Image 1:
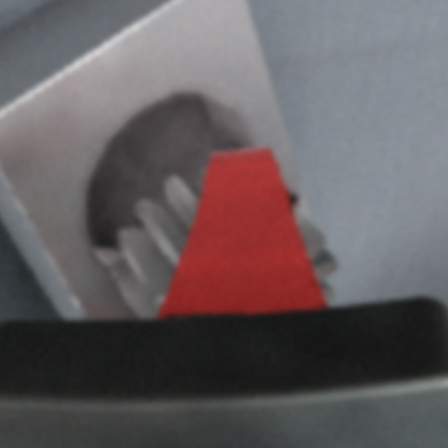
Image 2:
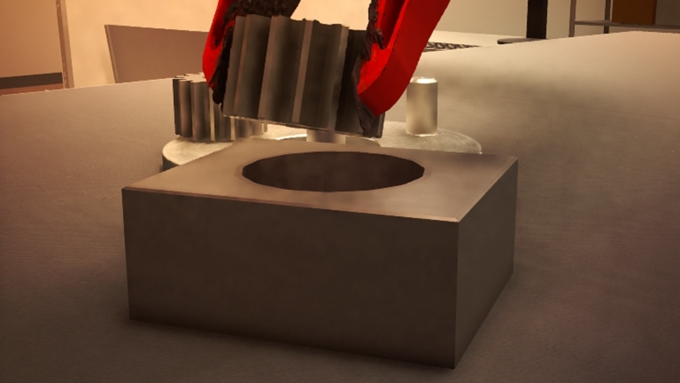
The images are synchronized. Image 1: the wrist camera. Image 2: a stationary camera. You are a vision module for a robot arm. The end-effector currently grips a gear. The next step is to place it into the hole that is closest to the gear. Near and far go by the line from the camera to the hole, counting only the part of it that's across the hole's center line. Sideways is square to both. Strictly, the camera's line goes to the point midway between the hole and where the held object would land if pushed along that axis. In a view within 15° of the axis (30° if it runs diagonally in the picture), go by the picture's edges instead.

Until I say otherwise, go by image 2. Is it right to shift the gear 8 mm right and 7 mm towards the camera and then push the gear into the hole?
Not yet. Swing the gear's rear end 9° left and 12° towards the camera, pivoting on its leading end. Then make that move, and guide it straight in.

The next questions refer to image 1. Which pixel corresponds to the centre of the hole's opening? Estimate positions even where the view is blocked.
(174, 188)

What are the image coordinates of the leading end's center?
(200, 245)

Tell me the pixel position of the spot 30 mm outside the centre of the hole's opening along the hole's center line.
(260, 242)

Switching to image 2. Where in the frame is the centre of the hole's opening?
(333, 169)

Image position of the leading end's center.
(301, 127)

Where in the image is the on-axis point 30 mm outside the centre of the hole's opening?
(332, 52)

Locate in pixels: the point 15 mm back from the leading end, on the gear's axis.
(309, 70)

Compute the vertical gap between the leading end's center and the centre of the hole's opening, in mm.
10 mm

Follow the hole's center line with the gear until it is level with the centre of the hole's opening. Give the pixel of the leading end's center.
(302, 163)

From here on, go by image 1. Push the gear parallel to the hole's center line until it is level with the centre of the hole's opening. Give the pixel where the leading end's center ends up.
(175, 228)
